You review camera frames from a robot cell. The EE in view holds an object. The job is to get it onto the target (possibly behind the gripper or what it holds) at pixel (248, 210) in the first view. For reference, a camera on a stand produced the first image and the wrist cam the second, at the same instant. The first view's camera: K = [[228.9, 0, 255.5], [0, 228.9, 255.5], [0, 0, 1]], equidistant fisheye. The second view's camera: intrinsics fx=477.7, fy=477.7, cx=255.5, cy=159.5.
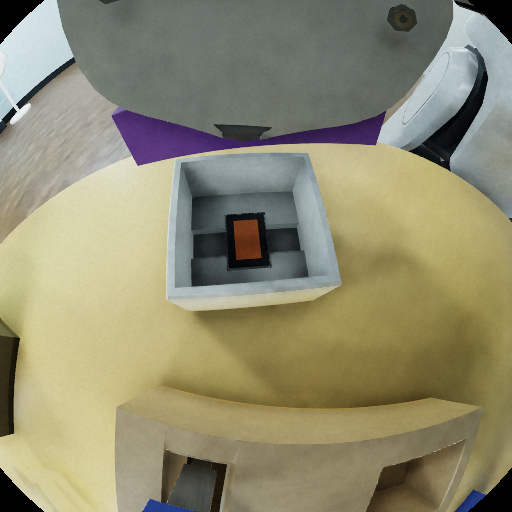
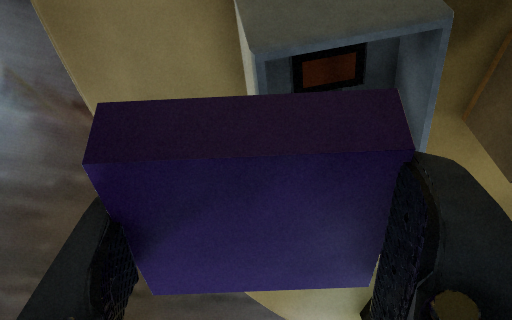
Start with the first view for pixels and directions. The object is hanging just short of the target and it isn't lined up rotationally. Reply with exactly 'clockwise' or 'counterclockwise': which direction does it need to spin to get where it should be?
counterclockwise
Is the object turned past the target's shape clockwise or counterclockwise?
clockwise
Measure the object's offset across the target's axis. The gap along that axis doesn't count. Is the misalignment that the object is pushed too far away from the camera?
Yes
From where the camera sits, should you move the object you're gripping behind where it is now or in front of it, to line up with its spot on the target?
In front
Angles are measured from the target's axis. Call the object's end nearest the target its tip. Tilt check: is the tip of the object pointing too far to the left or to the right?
right
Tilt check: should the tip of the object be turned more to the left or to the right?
left
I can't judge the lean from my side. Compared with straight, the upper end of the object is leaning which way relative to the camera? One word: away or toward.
away
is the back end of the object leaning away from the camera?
yes
